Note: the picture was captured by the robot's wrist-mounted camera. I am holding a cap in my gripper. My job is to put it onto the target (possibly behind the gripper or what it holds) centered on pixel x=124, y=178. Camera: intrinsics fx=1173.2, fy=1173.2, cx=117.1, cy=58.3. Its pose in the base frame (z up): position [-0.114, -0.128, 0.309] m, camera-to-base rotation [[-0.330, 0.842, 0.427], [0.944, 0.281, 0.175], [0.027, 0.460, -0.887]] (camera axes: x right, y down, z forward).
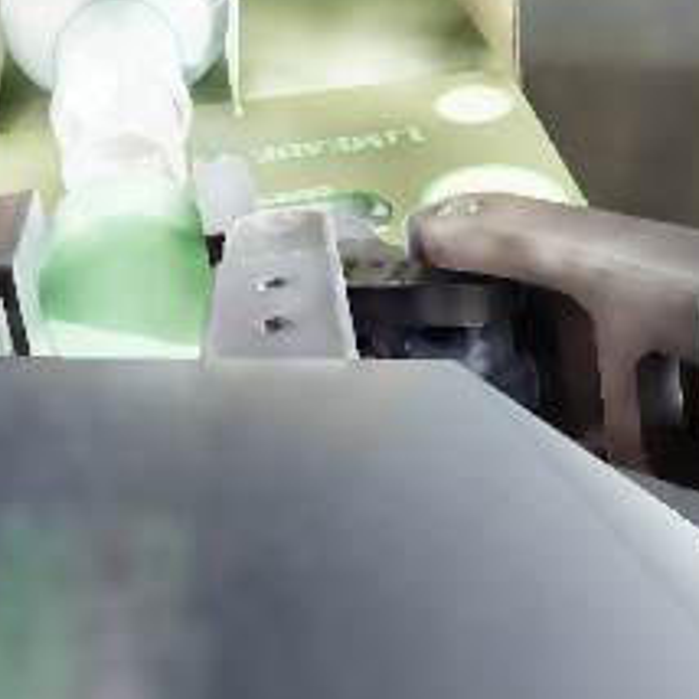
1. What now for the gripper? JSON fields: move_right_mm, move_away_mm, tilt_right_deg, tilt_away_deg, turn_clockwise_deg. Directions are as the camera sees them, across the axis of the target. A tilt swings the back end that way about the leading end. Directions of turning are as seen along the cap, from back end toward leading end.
{"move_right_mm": 0.1, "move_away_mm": -0.1, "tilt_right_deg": 1, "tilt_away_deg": 18, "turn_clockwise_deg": 0}

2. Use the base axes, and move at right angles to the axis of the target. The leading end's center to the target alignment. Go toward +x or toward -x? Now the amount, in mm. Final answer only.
0 mm

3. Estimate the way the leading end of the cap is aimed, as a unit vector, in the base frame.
[0.28, 0.13, -0.95]

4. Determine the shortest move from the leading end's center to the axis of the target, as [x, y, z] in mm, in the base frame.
[-0.2, 0.1, 0.0]

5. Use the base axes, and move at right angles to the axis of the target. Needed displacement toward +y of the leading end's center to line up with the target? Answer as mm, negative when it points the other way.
0
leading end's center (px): (127, 249)
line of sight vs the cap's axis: 19°
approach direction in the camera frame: [-0.03, -0.46, 0.89]
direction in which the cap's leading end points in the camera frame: [0.00, -0.17, 0.99]
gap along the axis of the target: 19 mm
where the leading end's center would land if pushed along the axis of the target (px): (123, 179)
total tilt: 18°
